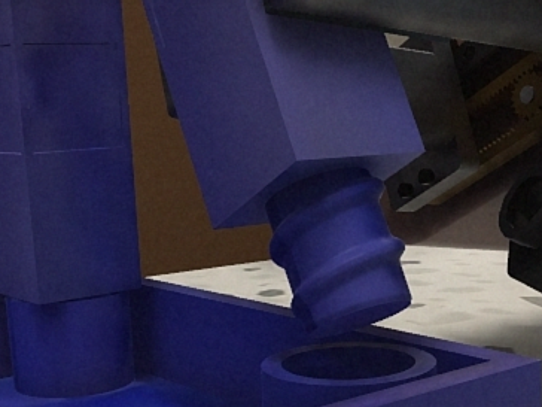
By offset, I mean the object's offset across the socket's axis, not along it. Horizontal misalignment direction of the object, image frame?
right
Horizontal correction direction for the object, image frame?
left
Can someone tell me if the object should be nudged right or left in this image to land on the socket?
It should be nudged left.
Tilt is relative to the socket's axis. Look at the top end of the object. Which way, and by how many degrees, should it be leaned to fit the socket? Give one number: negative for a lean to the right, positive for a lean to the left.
-17°
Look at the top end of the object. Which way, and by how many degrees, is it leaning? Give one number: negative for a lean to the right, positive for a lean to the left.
+17°
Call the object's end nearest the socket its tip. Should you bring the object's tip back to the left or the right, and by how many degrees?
The left, 17°
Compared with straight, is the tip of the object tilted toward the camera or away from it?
The tip is tilted 22° toward the camera.
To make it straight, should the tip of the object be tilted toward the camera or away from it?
The tip should be tilted 22° away from the camera.
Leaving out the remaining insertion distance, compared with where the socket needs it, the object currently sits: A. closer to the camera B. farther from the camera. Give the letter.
A
